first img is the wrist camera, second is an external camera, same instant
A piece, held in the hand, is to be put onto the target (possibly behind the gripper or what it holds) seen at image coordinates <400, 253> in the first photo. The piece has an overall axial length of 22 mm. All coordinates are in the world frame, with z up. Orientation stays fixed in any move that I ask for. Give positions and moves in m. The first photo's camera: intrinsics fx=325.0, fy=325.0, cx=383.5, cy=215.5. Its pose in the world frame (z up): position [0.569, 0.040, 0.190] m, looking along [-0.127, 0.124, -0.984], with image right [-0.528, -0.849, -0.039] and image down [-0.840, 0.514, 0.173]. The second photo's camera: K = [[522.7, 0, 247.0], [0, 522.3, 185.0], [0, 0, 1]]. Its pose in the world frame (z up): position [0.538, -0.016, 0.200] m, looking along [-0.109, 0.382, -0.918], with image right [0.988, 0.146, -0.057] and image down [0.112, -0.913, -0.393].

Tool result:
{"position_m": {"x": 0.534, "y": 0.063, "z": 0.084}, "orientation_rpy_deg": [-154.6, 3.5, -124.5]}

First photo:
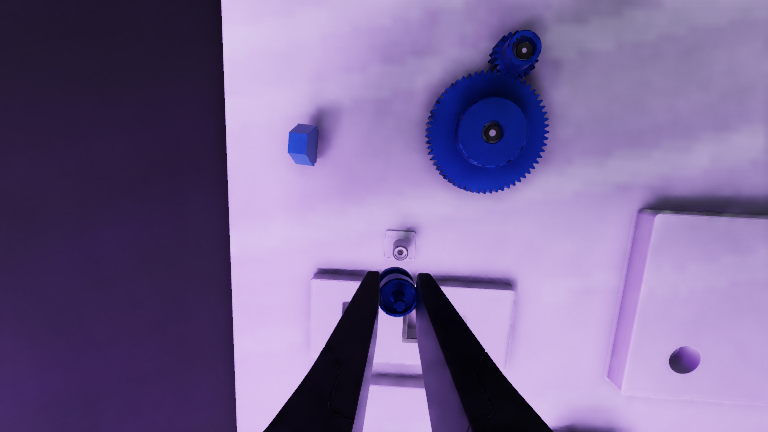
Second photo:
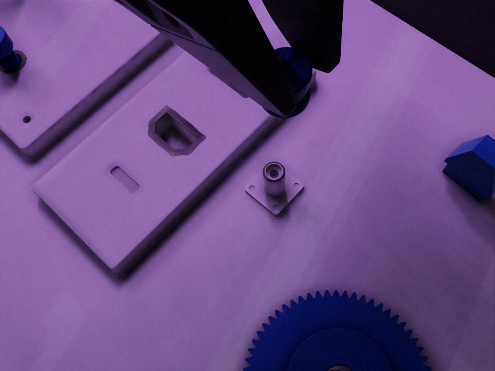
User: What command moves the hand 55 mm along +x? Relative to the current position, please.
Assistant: {"x": 0.055, "y": 0.000, "z": 0.000}
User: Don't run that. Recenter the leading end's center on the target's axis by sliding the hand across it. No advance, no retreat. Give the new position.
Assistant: {"x": 0.531, "y": 0.062, "z": 0.084}
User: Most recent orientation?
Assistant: [-154.6, 3.5, -124.5]
